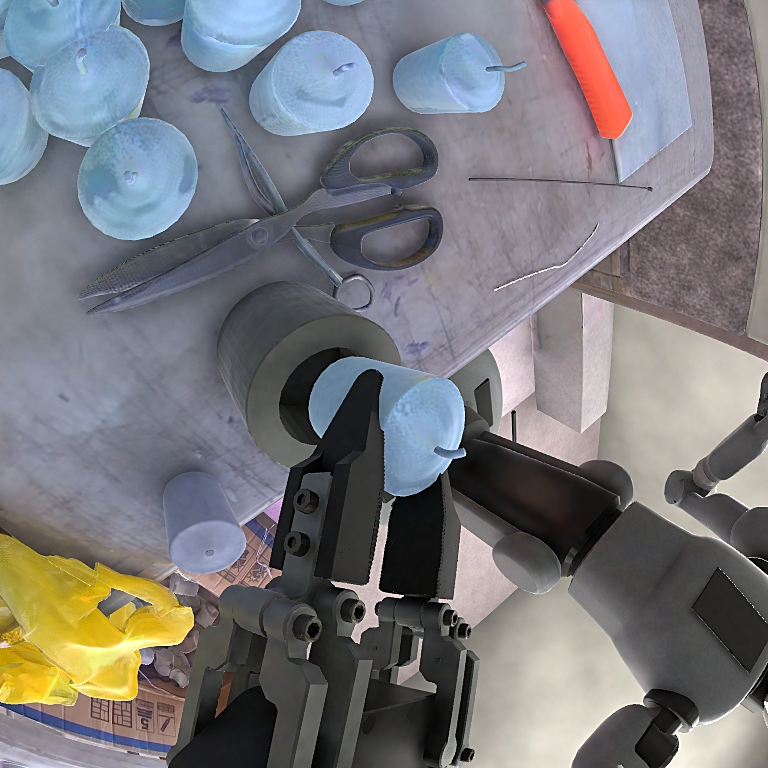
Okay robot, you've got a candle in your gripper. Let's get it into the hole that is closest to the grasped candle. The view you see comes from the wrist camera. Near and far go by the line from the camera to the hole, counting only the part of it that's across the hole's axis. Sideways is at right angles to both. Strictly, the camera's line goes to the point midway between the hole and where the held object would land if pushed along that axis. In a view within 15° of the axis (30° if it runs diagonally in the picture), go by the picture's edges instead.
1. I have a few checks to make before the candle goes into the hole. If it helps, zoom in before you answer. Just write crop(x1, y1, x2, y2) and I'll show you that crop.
crop(250, 280, 510, 540)
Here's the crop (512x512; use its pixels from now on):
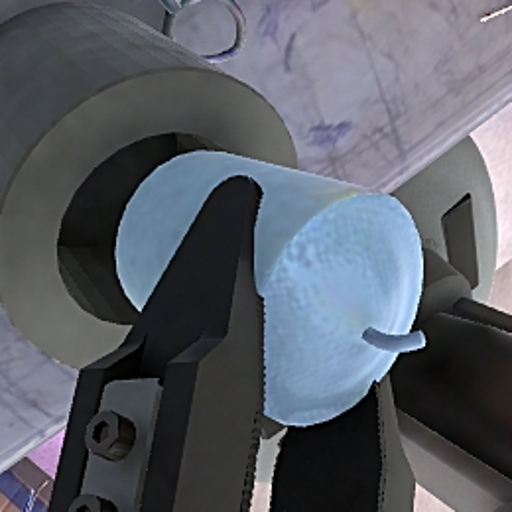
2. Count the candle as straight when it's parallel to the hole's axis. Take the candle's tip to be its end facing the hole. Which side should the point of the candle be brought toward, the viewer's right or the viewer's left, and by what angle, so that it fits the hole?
The viewer's right, 11°
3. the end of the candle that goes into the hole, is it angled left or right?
left
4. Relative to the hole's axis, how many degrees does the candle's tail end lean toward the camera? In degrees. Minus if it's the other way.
2
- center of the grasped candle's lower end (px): [189, 236]
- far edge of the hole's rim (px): [214, 288]
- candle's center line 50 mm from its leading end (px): [392, 337]
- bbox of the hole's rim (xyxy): [56, 132, 251, 325]
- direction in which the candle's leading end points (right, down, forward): [-0.64, -0.26, 0.72]
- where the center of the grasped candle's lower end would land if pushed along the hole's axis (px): [177, 224]
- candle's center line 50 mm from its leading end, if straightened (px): [353, 396]
